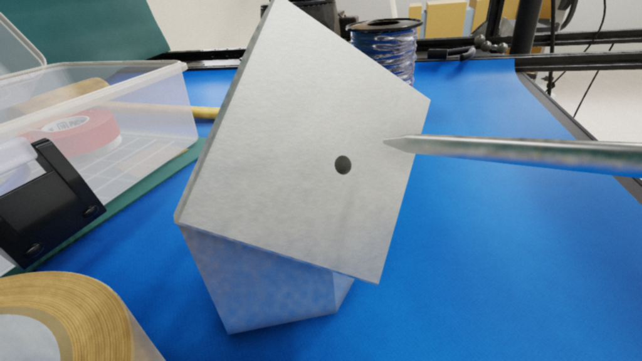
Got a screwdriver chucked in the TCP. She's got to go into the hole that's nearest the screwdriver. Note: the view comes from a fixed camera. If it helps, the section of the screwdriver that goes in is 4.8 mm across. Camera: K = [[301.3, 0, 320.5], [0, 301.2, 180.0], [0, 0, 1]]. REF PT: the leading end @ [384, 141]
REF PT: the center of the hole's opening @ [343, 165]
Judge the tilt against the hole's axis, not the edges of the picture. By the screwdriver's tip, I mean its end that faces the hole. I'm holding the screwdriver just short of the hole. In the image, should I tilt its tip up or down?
Down
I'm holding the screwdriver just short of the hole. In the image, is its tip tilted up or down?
Up
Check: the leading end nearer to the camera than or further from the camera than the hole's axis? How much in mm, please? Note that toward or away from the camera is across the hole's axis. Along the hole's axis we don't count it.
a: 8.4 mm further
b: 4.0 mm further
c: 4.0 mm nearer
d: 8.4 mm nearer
a
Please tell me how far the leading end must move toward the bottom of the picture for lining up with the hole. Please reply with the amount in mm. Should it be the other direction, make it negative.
4.1
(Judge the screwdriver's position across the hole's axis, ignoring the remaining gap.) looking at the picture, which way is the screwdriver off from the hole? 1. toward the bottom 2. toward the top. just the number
2
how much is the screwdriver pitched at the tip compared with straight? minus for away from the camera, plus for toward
+2°
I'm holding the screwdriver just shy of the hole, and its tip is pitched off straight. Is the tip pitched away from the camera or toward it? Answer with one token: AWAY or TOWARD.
TOWARD
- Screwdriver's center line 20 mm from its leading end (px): [448, 146]
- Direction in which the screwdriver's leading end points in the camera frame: [-0.51, -0.16, 0.85]
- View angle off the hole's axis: 31 degrees
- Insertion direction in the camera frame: [-0.45, 0.04, 0.89]
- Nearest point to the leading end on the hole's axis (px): [363, 161]
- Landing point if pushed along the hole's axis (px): [363, 146]
